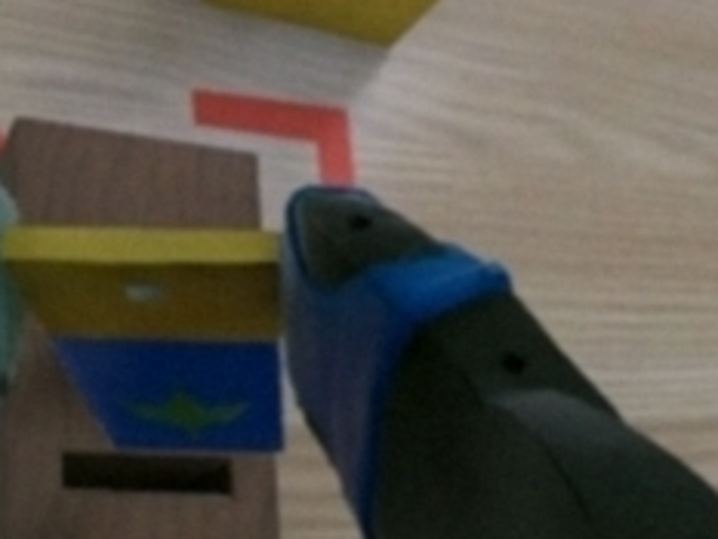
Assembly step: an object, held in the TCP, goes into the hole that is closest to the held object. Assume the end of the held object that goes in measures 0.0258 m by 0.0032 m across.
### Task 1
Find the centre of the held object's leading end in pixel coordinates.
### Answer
x=200, y=441

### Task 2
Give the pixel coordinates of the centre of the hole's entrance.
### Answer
x=147, y=475

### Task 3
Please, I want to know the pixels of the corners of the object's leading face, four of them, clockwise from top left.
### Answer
x=116, y=429, x=285, y=432, x=285, y=453, x=115, y=449

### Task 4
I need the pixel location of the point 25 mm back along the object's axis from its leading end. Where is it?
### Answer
x=185, y=397

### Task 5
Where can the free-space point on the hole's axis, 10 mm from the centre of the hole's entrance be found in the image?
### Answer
x=168, y=464

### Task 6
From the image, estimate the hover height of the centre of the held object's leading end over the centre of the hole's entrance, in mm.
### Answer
12.9

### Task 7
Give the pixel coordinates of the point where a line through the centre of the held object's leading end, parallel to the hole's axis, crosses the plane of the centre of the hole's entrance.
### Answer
x=170, y=457

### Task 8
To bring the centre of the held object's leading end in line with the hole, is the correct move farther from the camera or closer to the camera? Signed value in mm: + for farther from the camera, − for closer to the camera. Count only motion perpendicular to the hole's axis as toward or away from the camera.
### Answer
-5.1

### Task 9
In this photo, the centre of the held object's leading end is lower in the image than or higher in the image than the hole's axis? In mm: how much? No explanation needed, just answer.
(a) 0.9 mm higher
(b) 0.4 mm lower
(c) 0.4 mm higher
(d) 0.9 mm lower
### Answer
a

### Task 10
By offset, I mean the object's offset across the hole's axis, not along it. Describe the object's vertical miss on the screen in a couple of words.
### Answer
Too far up

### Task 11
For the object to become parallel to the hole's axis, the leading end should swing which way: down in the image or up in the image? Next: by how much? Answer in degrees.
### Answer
14° up

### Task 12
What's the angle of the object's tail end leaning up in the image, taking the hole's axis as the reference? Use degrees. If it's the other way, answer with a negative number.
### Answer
+14

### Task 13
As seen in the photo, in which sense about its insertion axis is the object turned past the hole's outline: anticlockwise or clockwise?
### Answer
clockwise

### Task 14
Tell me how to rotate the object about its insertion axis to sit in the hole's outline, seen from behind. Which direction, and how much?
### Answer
Counterclockwise, 5 degrees

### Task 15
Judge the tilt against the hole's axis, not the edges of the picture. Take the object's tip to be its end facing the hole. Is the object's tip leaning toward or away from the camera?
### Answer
It's leaning away from the camera.

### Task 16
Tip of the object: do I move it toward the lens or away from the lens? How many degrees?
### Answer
Toward the lens, 22°
